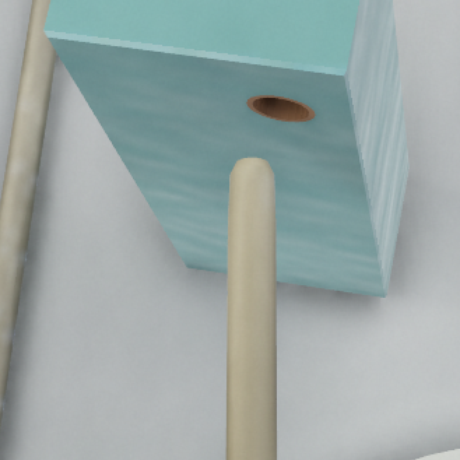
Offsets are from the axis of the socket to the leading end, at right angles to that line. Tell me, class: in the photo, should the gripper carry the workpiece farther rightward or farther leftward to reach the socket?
It should carry it farther rightward.

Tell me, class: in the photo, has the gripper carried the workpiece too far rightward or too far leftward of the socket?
It has carried it too far leftward.

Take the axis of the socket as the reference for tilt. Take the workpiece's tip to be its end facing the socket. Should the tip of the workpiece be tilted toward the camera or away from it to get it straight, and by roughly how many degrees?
Toward the camera, 5°

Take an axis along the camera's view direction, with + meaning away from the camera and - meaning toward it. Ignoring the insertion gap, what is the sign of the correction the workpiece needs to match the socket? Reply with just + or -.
+

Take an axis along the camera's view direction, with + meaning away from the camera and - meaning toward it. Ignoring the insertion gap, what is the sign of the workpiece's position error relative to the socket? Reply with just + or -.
-

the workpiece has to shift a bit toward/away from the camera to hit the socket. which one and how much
away, 2.7 mm

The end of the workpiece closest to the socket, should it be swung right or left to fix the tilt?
It should be swung right.

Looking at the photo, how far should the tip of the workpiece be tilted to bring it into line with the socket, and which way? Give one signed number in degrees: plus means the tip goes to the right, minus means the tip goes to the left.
10°

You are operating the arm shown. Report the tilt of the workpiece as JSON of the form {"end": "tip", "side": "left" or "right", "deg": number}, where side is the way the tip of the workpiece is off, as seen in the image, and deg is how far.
{"end": "tip", "side": "left", "deg": 10}
